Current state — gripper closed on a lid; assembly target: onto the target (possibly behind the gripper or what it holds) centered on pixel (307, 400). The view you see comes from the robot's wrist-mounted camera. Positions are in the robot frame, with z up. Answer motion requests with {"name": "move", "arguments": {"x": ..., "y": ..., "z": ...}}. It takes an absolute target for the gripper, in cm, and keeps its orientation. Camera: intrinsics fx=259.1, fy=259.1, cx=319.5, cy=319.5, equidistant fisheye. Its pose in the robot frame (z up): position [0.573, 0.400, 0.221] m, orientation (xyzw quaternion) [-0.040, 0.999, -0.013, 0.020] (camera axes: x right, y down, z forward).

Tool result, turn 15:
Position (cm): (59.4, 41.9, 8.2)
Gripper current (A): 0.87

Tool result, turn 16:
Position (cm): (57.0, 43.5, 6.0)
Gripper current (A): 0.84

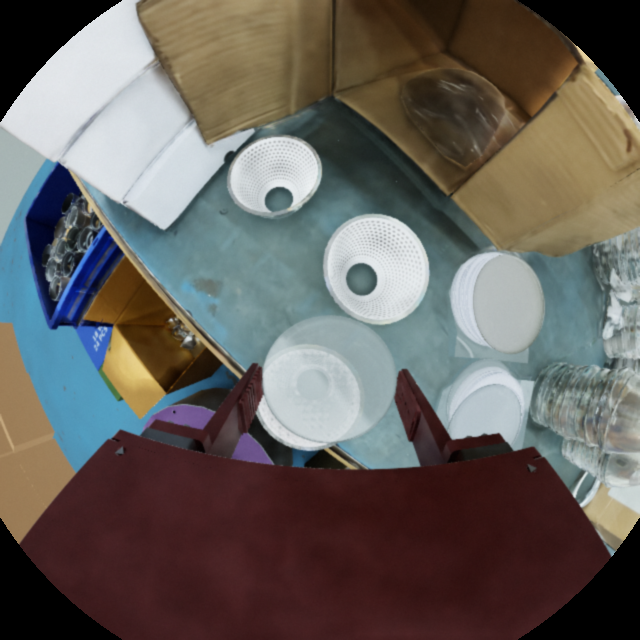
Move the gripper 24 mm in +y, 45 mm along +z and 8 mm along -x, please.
{"name": "move", "arguments": {"x": 56.2, "y": 45.9, "z": 10.5}}

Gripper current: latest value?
0.84 A

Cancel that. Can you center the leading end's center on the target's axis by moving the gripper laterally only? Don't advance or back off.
{"name": "move", "arguments": {"x": 58.3, "y": 45.1, "z": 6.0}}

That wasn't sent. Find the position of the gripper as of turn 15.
(59.4, 41.9, 8.2)
